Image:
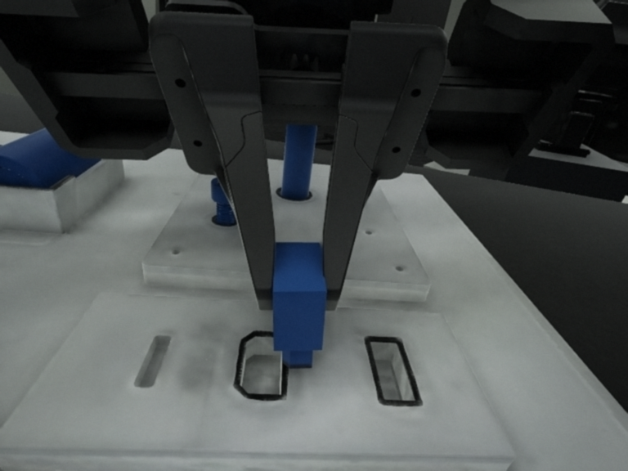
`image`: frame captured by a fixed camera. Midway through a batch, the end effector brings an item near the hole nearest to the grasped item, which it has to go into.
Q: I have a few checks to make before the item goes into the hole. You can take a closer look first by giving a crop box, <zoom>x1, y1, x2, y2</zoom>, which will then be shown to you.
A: <zoom>200, 210, 430, 440</zoom>
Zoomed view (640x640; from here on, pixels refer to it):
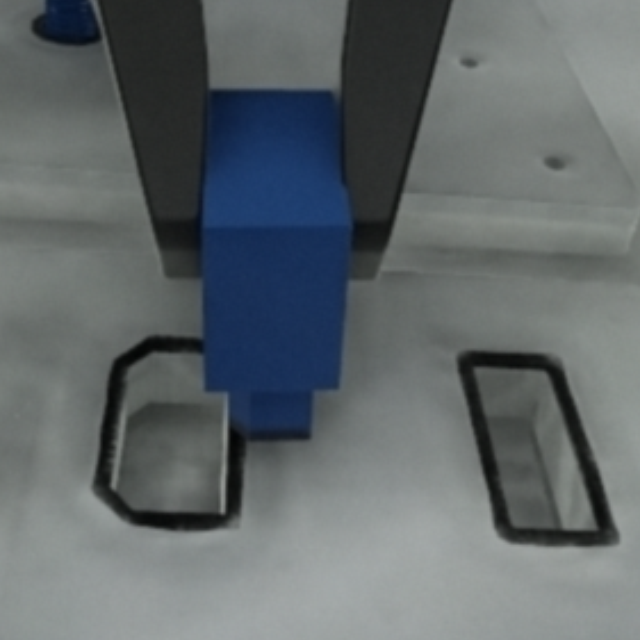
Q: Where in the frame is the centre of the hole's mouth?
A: (174, 423)
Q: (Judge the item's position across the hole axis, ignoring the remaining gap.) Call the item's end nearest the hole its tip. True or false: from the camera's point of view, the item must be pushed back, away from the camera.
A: False
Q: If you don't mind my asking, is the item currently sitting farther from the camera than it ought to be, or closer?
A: farther
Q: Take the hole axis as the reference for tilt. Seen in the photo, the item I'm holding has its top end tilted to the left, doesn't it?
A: Yes
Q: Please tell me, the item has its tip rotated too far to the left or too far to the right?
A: Too far to the right.
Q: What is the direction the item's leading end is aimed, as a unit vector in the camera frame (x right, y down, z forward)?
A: [-0.04, 0.87, 0.49]
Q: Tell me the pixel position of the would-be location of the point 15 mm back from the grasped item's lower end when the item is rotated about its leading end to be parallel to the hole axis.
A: (283, 258)
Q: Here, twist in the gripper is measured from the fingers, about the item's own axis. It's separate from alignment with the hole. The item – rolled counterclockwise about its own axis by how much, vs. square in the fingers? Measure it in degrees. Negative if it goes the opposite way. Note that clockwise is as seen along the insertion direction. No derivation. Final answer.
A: 1
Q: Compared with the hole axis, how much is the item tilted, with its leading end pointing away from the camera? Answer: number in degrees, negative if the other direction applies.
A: -1
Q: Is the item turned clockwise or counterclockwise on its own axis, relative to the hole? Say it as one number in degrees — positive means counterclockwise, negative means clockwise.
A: 1
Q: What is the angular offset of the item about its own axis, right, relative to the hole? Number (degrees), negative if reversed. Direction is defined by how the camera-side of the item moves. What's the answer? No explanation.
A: 1
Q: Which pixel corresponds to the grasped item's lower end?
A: (267, 373)
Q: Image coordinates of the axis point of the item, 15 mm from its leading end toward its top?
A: (270, 256)
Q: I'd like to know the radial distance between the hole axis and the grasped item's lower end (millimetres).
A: 9.0
